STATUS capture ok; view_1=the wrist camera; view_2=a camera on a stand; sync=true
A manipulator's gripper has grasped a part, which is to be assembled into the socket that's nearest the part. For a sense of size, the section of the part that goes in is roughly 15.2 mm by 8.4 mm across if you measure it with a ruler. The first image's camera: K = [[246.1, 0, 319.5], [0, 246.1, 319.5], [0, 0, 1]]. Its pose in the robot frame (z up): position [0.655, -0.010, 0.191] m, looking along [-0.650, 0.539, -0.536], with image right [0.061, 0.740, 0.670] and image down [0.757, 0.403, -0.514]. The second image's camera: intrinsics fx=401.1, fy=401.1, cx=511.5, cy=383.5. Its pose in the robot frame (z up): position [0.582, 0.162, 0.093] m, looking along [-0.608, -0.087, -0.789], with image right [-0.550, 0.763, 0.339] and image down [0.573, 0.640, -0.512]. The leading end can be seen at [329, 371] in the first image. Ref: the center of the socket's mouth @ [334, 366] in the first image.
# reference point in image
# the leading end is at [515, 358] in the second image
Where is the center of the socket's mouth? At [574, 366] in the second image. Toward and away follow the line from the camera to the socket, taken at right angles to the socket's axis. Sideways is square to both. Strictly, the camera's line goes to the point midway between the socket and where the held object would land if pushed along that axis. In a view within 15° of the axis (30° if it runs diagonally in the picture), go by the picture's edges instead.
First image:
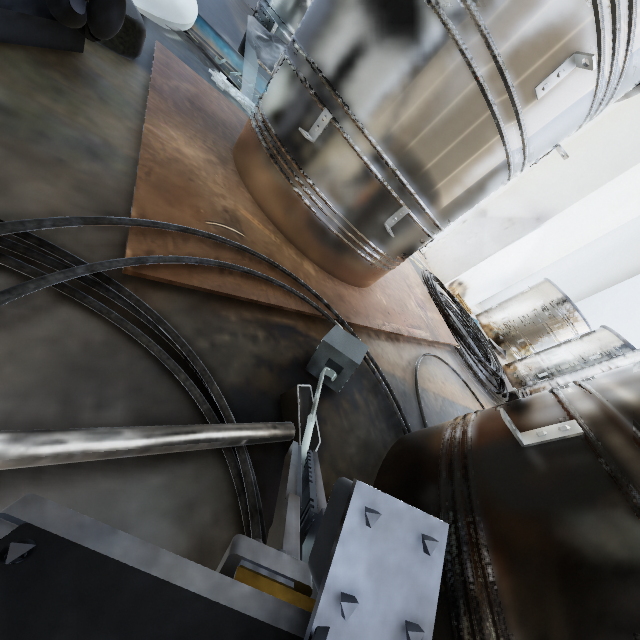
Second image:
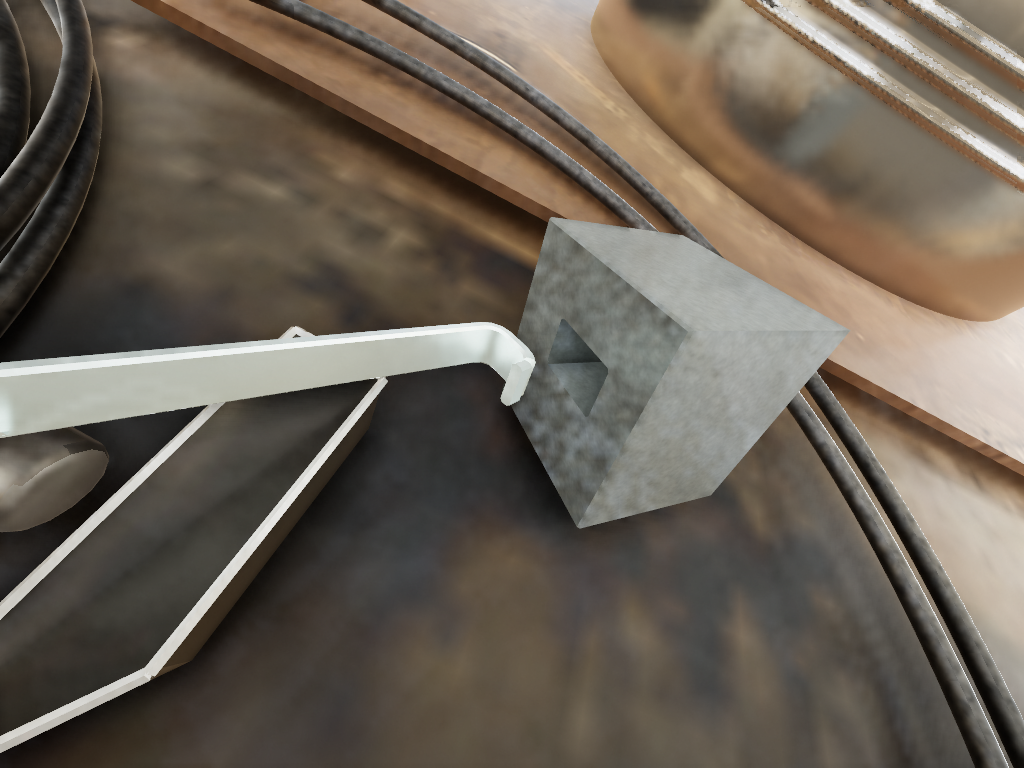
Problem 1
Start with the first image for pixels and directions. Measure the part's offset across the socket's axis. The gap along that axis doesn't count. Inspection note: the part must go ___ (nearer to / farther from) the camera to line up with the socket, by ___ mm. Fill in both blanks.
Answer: Farther from, 1 mm
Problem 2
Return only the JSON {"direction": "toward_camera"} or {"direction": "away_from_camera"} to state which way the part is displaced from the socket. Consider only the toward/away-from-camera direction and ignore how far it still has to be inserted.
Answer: {"direction": "toward_camera"}
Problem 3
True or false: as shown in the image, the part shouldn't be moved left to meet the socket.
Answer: True
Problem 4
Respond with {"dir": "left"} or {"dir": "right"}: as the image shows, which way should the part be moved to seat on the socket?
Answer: {"dir": "right"}
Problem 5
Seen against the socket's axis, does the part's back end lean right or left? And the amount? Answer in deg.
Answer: right, 15°
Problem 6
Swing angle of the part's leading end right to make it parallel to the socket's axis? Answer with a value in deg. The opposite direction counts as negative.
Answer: 15
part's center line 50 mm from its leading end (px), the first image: [321, 408]
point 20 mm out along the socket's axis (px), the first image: [326, 376]
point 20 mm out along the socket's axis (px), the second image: [482, 370]
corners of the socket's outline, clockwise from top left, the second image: [562, 316], [609, 370], [587, 419], [546, 362]
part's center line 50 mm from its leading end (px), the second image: [174, 415]
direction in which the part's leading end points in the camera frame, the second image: [0.76, -0.16, 0.62]
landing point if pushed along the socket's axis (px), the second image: [574, 356]
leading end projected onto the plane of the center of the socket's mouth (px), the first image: [333, 365]
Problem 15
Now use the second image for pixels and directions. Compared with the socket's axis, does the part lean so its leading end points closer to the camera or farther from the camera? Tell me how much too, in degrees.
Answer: farther, 14°
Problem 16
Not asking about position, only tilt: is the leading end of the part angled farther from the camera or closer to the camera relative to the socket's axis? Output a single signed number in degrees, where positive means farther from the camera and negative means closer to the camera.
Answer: 14
